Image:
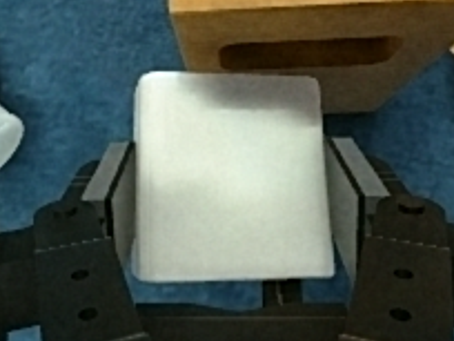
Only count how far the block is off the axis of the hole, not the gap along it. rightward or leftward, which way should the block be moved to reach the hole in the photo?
rightward

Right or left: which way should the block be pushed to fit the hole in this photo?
It should be pushed to the right.
